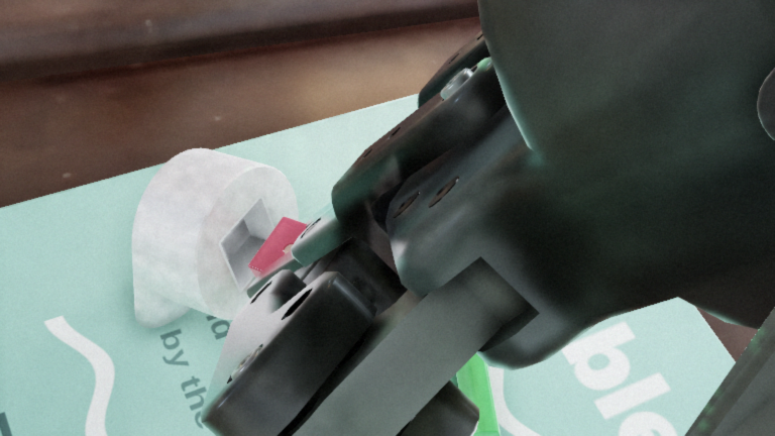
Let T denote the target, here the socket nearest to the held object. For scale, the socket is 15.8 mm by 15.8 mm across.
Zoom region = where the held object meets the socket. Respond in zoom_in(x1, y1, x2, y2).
zoom_in(140, 120, 360, 340)
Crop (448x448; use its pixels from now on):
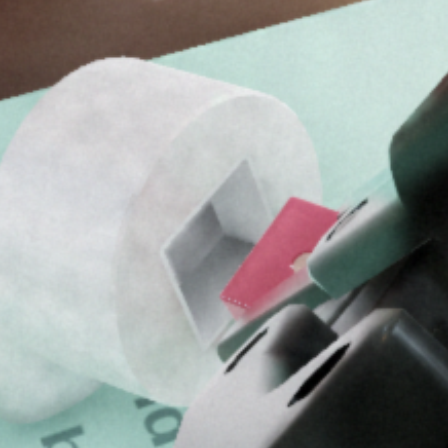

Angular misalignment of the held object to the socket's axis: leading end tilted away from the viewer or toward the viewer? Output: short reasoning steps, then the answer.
If it were straight, the held object would be seen about 56° from end-on
It's seen about 53° from end-on
Its back end leans 56 - 53 = 3° toward the viewer, so its leading end points away from the viewer
So: away

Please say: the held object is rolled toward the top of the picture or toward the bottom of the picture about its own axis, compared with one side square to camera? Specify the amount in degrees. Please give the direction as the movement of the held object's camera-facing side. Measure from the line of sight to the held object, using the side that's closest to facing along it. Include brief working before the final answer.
Across its leading end, its midline runs from (242, 332) to (314, 231)
Square to the camera, that would run from (255, 342) to (302, 220)
So it's rolled about 23° toward the top of the picture
So: up, 23°

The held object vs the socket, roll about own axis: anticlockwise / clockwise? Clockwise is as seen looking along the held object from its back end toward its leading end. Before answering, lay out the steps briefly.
Across its leading end, its midline runs from (242, 332) to (314, 231)
Matched to the socket, that would run from (238, 325) to (317, 238)
So it's rolled about 10° anticlockwise
So: anticlockwise

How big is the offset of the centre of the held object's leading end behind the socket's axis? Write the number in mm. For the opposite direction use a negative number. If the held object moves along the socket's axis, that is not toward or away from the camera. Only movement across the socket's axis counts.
1.6

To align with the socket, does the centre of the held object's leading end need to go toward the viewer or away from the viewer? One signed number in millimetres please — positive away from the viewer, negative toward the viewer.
-1.6

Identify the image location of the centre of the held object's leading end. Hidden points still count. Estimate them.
(278, 281)

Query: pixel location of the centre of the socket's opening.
(225, 251)

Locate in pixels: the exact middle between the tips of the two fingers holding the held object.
(350, 335)

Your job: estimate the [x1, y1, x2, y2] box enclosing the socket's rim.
[163, 156, 282, 345]

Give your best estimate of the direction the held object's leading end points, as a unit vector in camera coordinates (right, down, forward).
[-0.81, -0.26, 0.52]

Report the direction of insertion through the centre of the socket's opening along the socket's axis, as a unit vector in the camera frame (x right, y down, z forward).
[-0.84, -0.24, 0.48]

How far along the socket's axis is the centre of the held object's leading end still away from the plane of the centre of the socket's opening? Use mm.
7.2 mm

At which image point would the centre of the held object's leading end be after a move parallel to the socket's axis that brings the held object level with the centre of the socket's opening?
(229, 265)

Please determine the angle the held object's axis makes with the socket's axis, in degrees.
3°
